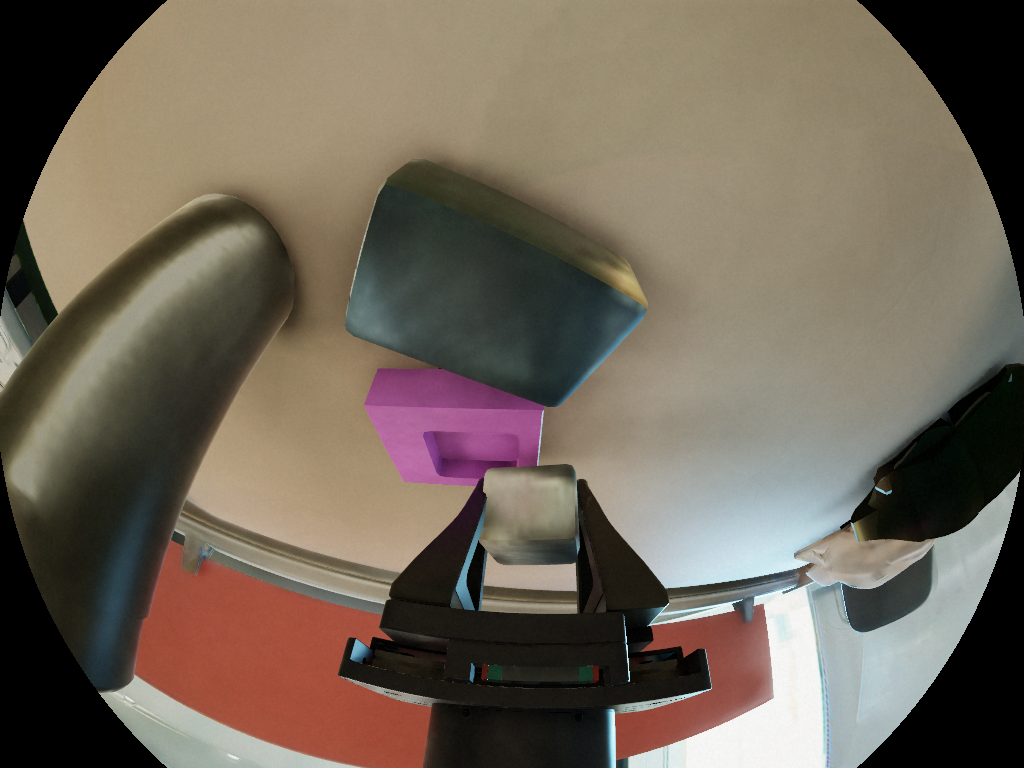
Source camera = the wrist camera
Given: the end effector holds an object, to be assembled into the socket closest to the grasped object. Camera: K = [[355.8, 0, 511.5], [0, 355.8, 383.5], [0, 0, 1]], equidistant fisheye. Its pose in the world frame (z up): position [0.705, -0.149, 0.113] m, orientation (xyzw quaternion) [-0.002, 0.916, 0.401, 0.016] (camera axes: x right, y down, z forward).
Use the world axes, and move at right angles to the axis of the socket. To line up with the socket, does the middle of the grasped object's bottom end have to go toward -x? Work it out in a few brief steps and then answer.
Move to the right ≈ -29.9 mm, along [-1.00, 0.05, 0.00]
Move further from the camera ≈ 1.9 mm, along [0.05, 1.00, 0.00]
x: -29.9 × -1.0 + 1.9 × 0.05 = 30.0 mm
Answer: no

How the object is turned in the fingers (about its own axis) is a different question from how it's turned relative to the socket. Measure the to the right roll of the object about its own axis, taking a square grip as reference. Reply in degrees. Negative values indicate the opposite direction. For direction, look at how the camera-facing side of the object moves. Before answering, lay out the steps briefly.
Across its leading end, its midline runs from (495, 485) to (575, 481)
Square in the fingers, that would run from (494, 483) to (575, 484)
So it's rolled about 8° to the left
Answer: -8

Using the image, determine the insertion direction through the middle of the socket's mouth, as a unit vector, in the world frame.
[0.00, 0.00, -1.00]

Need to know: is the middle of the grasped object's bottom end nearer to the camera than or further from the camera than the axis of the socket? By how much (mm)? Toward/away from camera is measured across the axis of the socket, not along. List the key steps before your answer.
Leading end at (534, 484), socket at (473, 458)
Gap along the axis ≈ 13.9 mm
Pushed straight in, it lands at (534, 459)
Its miss has a component of 1.9 px nearer to the camera
Scale that way ≈ 1.02 px/mm
Offset = 1.9 / 1.02 = 1.9 mm
Answer: 1.9 mm nearer

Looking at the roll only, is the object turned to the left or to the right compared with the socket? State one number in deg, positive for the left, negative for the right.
10

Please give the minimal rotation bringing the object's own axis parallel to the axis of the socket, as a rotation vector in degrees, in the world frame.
[-1, -2, 0]

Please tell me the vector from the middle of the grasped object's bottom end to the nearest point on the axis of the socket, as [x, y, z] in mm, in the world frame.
[30.0, 0.3, 0.0]

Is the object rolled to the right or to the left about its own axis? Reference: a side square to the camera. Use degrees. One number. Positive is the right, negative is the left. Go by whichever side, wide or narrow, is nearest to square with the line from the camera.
-8
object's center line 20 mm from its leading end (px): (533, 523)
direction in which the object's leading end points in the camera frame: [0.06, -0.72, 0.69]
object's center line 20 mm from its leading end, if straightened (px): (534, 523)
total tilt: 2 degrees
